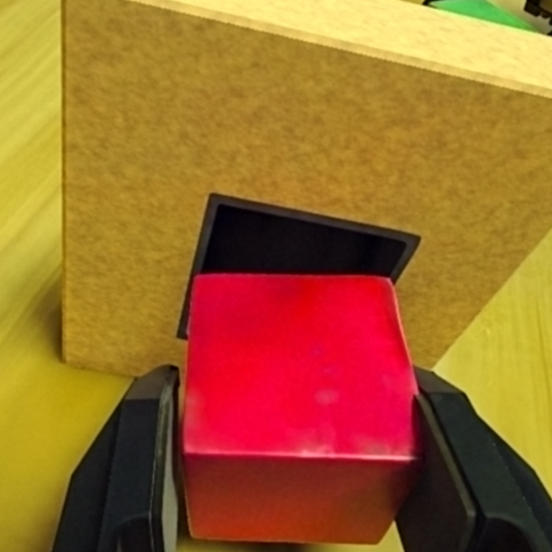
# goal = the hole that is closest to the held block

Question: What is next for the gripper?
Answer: Tilt the held block's rear end 2 deg toward the camera, pivoting on its leading end. Twist it 12 deg clockwise, as seen from its rear end. Shift the held block 0.7 mm right and 3.7 mm toward the camera. Then slide it straight in.
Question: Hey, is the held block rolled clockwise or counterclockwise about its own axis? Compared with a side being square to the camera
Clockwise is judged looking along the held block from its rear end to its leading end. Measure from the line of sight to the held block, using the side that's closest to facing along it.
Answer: clockwise
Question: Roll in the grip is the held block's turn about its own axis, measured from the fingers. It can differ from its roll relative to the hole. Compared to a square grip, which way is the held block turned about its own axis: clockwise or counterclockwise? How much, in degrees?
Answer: clockwise, 2 deg
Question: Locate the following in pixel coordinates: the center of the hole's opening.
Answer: (286, 293)
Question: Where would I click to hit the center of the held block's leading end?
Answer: (284, 337)
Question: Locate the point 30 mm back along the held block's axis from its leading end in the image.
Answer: (290, 460)
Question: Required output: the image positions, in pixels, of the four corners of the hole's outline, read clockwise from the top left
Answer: (218, 203), (412, 242), (337, 361), (184, 334)
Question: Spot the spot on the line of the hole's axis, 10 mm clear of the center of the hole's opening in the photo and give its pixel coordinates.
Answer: (286, 326)
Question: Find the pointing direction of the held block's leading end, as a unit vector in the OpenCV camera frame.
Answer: [0.05, -0.81, 0.58]
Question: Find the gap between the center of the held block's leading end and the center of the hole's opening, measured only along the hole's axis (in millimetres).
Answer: 9.7 mm
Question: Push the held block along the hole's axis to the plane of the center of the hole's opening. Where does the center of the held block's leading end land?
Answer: (283, 304)
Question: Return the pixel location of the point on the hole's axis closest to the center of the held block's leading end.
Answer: (286, 325)
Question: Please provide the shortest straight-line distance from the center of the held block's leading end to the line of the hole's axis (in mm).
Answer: 3.8 mm
